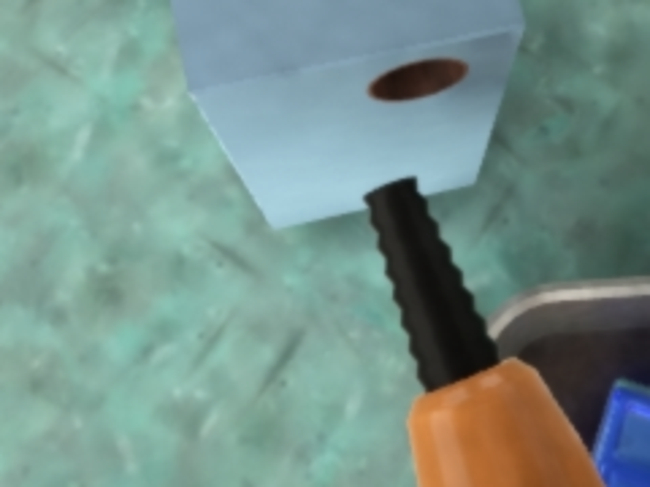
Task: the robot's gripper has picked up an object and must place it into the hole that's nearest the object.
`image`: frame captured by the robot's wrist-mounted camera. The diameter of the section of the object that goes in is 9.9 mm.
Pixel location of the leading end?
[388, 184]
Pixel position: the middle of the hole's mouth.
[418, 81]
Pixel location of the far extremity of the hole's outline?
[420, 97]
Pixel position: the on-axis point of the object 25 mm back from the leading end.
[468, 390]
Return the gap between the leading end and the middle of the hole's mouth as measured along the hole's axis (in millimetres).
12.2 mm
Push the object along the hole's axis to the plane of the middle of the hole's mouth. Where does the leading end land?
[364, 87]
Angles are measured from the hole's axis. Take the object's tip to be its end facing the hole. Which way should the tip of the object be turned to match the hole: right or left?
Right
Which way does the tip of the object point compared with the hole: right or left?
Left
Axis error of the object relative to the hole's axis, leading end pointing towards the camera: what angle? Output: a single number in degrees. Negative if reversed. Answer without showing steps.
4
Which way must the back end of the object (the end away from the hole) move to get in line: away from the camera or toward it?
Toward it
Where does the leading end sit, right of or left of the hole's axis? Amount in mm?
left, 6.3 mm
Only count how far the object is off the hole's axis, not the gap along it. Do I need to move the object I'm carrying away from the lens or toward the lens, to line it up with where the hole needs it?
I need to move it away from the lens.
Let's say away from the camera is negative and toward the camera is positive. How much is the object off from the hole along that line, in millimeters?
+2.0 mm
